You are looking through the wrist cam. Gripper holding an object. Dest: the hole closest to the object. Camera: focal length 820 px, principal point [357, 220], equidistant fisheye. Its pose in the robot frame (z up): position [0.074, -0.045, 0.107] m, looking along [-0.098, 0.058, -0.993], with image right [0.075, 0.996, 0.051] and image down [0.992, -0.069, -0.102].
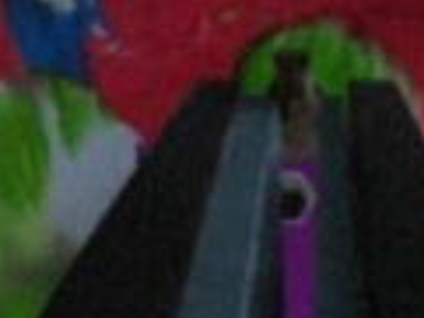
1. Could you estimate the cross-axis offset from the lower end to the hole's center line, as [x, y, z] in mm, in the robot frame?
[0.8, -2.7, 0.0]
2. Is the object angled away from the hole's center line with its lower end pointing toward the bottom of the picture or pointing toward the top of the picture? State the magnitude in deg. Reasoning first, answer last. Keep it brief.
Lower end at [300, 144]
20 mm back along its center line: [293, 76]
If it were straight, that would be at [295, 93]
The difference has a component of 17.6 px toward the top of the picture
At about 12.61 px/mm, that's 17.6 / 12.61 = 1.4 mm
Its upper end leans asin(1.4 / 20) = 4° that way, so its lower end points toward the bottom of the picture
=> 4° down
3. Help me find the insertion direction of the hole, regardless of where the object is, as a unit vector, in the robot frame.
[0.00, 0.00, -1.00]
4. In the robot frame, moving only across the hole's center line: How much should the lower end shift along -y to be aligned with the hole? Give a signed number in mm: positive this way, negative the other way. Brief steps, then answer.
Move right ≈ -2.7 mm, along [0.07, 1.00, 0.00]
Move toward the bottom of the picture ≈ 1.0 mm, along [1.00, -0.07, 0.00]
y: -2.7 × 1.0 + 1.0 × -0.07 = -2.8 mm
=> 2.8
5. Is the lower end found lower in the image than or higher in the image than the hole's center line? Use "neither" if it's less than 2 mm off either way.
neither
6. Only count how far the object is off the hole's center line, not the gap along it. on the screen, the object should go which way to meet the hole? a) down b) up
a
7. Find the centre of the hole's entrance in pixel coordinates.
[285, 197]
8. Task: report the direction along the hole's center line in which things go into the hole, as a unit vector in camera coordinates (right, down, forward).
[-0.05, 0.10, 0.99]
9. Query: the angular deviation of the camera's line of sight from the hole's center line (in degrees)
8
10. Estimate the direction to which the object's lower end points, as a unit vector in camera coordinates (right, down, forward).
[-0.04, 0.17, 0.98]
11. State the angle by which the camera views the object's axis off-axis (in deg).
15
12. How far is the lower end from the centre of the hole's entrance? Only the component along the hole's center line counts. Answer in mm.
Unclear from nearly end-on: roughly 30 to 42 mm. A side view would settle it.
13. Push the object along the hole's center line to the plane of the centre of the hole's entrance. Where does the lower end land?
[304, 191]
